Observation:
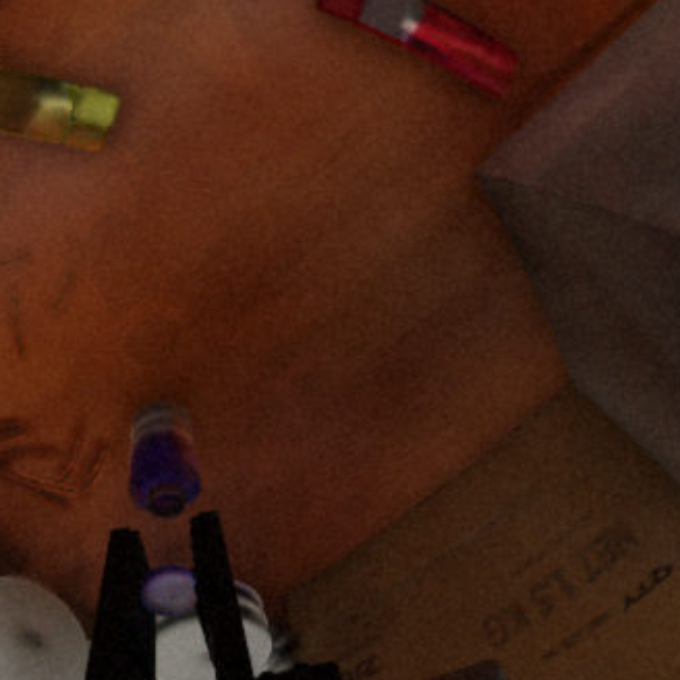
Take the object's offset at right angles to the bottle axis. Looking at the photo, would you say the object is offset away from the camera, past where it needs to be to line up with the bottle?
Yes
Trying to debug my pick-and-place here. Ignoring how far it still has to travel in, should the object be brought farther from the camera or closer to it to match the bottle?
Closer
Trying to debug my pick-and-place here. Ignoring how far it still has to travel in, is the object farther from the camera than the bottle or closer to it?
Farther
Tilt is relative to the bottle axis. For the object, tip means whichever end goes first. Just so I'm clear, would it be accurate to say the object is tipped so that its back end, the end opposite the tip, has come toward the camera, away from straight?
Yes
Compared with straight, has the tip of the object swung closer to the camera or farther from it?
farther
